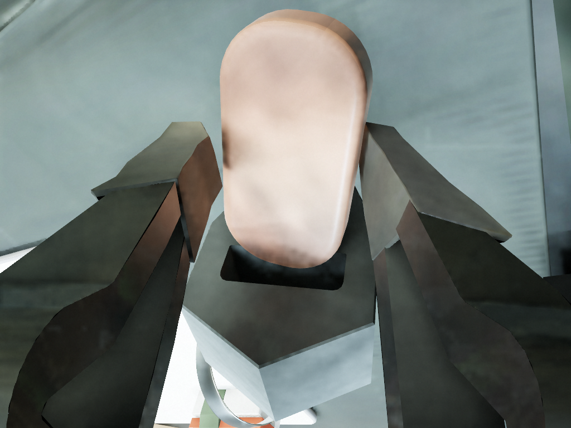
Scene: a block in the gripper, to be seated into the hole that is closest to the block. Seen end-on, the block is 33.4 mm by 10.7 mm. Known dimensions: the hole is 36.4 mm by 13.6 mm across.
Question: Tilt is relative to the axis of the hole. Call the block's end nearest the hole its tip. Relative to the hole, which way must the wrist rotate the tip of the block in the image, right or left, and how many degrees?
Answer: Right, 10 degrees

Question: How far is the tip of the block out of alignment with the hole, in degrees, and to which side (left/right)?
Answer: 10 degrees, left

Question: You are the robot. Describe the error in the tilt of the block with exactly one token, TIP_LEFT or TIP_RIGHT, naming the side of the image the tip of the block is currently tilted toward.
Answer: TIP_LEFT

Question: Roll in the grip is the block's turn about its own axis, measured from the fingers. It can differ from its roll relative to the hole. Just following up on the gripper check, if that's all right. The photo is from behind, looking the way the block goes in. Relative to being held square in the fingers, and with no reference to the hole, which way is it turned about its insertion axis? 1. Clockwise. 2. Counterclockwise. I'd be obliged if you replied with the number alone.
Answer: 1

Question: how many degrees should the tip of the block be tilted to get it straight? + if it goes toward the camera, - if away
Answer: -6°

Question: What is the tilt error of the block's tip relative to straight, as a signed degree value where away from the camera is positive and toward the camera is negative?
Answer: -6°

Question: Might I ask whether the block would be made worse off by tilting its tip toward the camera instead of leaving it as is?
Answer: Yes

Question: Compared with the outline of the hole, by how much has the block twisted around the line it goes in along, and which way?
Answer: Clockwise, 7°.

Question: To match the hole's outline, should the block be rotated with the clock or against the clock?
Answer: against

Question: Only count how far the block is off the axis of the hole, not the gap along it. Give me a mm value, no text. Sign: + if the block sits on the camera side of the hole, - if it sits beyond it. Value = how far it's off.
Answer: -2.6
